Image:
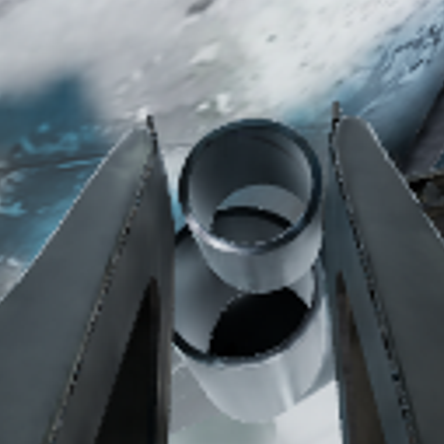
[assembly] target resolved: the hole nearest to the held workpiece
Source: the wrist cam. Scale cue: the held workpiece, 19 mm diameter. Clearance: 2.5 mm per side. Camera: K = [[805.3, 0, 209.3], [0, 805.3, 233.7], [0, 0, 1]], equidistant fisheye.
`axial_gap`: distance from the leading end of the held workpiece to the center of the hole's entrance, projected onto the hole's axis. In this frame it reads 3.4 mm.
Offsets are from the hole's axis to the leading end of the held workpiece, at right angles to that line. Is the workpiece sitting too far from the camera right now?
Yes
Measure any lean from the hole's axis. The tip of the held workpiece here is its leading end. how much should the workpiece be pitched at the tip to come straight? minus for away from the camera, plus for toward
+6.9°
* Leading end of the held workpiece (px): [261, 234]
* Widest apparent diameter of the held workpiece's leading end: 120 px
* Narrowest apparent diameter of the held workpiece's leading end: 115 px
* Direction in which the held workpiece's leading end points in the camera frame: [0.13, 0.27, 0.95]
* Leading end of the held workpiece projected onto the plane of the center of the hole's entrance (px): [263, 242]
